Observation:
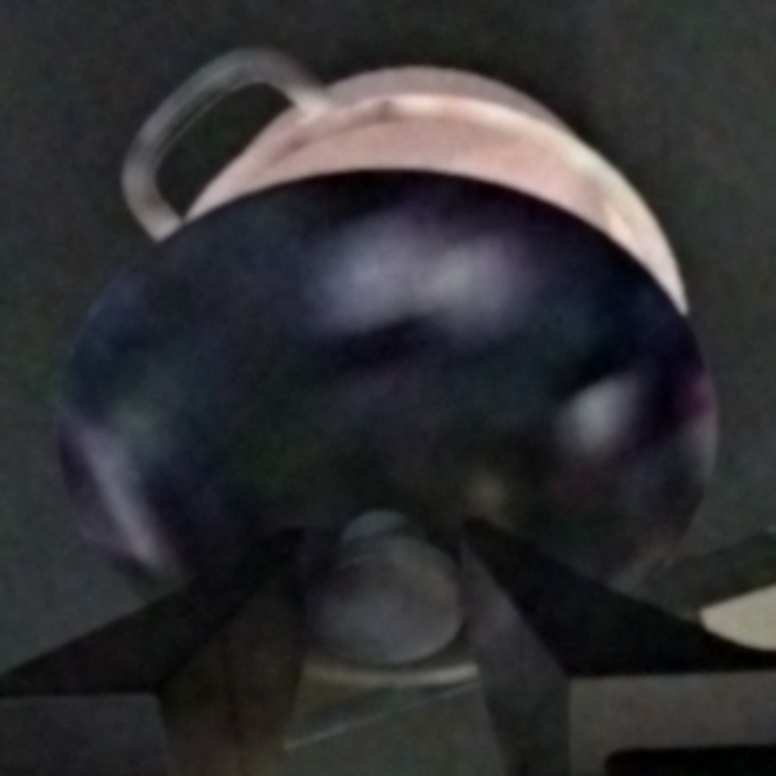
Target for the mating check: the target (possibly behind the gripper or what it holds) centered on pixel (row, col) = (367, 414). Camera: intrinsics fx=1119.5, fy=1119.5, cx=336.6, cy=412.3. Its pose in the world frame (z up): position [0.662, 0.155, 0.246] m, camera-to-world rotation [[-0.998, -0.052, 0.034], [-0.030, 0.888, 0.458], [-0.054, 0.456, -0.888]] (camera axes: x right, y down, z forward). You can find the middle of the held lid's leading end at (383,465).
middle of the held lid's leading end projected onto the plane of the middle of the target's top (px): (386,370)

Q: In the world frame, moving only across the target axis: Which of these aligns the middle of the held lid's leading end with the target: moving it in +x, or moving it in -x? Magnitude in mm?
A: 5.8 mm -x
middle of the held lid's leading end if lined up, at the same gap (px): (416,461)
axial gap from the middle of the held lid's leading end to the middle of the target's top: 39.6 mm

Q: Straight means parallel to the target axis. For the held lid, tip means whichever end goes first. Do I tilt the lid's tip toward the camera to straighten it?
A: No.

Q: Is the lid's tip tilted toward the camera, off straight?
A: Yes.

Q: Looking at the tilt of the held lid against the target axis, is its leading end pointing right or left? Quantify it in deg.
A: 1.6° left
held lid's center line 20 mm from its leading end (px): (384,544)

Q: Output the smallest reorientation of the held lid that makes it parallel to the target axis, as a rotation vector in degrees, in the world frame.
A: [10, 2, 0]

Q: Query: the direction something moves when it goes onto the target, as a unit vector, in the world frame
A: [0.00, 0.00, -1.00]
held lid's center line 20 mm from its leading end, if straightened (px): (380,527)
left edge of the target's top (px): (149,365)
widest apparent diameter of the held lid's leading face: 654 px
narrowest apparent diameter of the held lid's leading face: 506 px
